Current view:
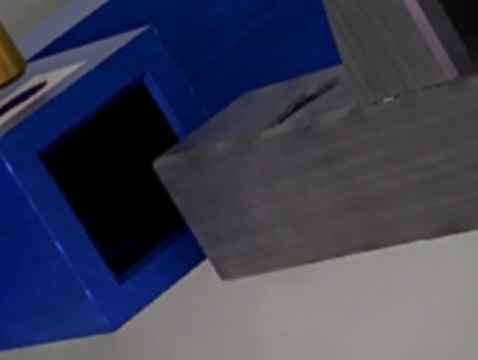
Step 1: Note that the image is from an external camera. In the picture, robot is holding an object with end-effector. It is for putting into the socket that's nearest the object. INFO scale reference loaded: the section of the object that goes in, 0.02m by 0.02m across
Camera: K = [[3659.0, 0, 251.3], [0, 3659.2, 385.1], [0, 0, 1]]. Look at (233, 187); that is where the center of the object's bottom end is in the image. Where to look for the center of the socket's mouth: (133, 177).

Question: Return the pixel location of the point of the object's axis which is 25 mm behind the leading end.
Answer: (330, 162)
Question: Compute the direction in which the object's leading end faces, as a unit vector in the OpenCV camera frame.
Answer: [-0.53, 0.09, 0.85]
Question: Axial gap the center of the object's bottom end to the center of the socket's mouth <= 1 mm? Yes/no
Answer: No
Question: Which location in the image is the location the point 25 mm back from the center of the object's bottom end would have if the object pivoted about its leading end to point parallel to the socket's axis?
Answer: (330, 165)
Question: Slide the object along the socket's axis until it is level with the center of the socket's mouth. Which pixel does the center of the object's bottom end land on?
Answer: (193, 196)
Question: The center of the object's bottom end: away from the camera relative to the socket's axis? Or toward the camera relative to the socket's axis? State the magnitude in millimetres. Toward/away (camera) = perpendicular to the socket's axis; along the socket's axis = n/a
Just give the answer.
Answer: Away, 9.0 mm
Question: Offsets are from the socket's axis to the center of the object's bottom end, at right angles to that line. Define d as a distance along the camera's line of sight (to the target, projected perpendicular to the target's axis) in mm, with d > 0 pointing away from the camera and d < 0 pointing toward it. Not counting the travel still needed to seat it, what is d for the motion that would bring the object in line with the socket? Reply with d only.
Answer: -9.0
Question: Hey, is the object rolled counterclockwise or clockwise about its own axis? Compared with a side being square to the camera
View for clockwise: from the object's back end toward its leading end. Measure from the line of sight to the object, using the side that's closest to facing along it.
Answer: Counterclockwise
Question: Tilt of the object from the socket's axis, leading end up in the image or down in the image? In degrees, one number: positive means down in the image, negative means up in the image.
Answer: +1
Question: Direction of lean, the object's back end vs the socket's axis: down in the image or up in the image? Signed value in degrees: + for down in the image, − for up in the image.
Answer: -1
